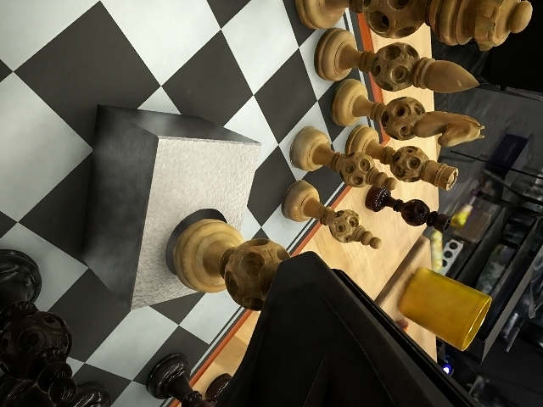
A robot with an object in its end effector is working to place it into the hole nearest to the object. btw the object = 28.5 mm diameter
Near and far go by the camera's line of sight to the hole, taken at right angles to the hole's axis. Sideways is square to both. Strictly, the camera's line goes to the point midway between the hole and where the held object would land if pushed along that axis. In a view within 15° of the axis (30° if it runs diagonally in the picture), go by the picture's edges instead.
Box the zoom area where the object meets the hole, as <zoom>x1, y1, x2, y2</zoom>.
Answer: <zoom>110, 130, 320, 340</zoom>
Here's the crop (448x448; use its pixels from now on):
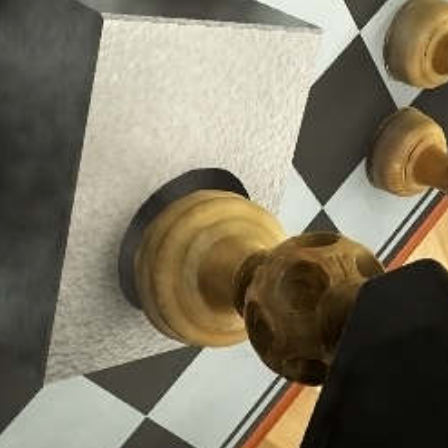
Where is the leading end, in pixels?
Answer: (207,266)
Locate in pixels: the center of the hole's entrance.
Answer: (187,241)
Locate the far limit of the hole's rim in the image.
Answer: (229,273)
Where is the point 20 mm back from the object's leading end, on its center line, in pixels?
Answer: (254,281)
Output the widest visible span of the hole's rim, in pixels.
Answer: 165 px
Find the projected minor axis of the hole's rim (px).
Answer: 110 px
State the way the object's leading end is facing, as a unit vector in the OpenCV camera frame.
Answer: [-0.52, -0.01, 0.85]
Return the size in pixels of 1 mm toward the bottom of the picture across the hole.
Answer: 5.4
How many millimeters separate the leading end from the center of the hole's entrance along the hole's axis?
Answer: 7.0 mm
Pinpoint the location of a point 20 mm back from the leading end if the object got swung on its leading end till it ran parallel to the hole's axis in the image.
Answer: (278,320)
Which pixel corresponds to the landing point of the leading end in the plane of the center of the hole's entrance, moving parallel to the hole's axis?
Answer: (185,249)
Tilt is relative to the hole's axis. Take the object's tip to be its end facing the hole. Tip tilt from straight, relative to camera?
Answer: 27° away from the camera.
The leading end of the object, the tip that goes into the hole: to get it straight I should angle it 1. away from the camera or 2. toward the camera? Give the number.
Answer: 2
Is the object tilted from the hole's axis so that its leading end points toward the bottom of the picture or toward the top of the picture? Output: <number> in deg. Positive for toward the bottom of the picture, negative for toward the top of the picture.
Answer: +8
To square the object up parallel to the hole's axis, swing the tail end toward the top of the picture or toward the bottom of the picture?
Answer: Down
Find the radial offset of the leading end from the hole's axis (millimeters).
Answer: 1.7 mm
